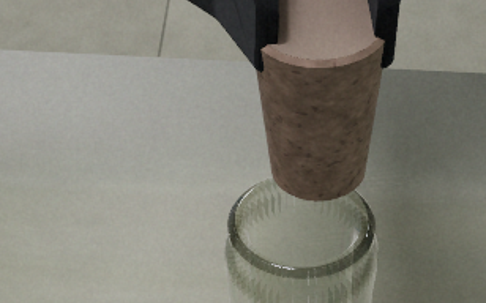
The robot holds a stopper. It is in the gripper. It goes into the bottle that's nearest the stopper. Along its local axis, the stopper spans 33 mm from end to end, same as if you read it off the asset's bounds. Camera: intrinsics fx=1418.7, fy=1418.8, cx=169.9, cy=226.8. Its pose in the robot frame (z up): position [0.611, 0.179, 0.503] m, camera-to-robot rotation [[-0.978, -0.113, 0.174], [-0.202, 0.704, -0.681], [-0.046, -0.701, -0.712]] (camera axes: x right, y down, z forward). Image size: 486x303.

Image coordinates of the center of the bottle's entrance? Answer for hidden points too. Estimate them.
(301, 219)
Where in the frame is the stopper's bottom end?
(318, 172)
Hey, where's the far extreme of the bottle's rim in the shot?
(302, 179)
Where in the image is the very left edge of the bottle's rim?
(242, 217)
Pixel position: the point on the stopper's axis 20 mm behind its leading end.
(319, 85)
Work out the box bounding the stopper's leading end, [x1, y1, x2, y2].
[271, 141, 365, 204]
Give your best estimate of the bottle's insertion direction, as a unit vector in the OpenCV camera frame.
[0.05, 0.70, 0.71]
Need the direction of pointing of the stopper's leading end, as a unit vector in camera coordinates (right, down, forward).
[0.07, 0.72, 0.69]
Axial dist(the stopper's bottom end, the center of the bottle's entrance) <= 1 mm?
No
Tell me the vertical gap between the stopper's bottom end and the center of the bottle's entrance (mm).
13.6 mm
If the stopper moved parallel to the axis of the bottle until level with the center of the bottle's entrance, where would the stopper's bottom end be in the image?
(316, 225)
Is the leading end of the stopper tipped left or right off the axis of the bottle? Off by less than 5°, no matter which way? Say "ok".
ok
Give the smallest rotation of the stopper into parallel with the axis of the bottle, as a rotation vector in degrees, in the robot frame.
[-1, -1, 0]
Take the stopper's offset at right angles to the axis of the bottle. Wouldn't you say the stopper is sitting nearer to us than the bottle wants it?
Yes
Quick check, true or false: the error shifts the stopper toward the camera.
True
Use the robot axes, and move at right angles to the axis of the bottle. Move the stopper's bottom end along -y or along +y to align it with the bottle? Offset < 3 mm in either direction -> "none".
none
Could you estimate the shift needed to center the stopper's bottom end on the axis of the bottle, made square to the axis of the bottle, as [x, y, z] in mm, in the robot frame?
[3.0, -1.1, 0.0]
